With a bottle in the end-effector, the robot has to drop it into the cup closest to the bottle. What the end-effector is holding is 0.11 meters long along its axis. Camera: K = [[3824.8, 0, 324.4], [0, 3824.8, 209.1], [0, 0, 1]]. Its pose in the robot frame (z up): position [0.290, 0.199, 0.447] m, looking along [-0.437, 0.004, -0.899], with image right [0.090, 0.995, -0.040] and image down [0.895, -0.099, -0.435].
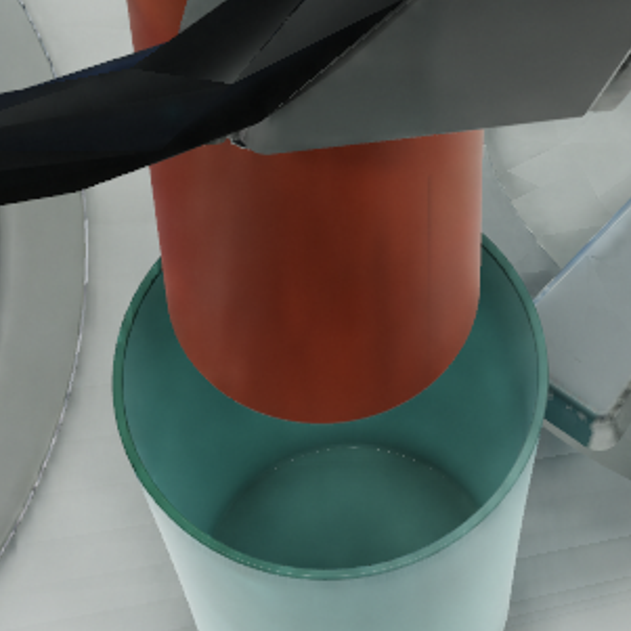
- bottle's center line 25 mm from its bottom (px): (316,169)

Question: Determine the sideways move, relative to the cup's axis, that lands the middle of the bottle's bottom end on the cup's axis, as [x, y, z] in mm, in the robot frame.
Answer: [7.9, -0.2, 0.0]
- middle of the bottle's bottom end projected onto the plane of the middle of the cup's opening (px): (324,306)

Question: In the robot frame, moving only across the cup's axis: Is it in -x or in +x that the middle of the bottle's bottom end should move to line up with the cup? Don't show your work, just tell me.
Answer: +x
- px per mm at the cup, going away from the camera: 8.5
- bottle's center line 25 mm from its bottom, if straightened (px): (313,189)

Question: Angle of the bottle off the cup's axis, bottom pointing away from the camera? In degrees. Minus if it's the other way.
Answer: -5.1

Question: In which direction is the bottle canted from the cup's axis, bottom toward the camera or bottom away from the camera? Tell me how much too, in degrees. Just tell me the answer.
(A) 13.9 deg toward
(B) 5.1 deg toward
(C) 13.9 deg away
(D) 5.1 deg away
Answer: B
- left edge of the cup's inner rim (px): (122,393)

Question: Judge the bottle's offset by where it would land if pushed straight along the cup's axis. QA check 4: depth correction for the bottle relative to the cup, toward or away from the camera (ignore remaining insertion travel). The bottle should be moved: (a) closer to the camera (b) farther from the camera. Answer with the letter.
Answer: a

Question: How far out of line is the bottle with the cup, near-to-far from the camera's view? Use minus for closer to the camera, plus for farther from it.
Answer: +8 mm

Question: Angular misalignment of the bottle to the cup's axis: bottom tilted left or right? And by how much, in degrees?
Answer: left, 1.2 deg

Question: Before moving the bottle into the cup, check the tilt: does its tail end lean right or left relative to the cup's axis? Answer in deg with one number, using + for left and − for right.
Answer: -1.2

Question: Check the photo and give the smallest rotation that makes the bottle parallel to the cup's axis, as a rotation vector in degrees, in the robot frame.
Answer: [1, 5, 0]

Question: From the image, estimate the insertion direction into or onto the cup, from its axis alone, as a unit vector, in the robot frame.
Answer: [0.00, 0.00, -1.00]
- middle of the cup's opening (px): (329,373)
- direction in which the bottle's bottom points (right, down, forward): [0.03, 0.51, 0.86]
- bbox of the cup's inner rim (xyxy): [121, 186, 537, 566]
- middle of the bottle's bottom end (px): (323,291)
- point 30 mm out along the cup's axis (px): (318,255)
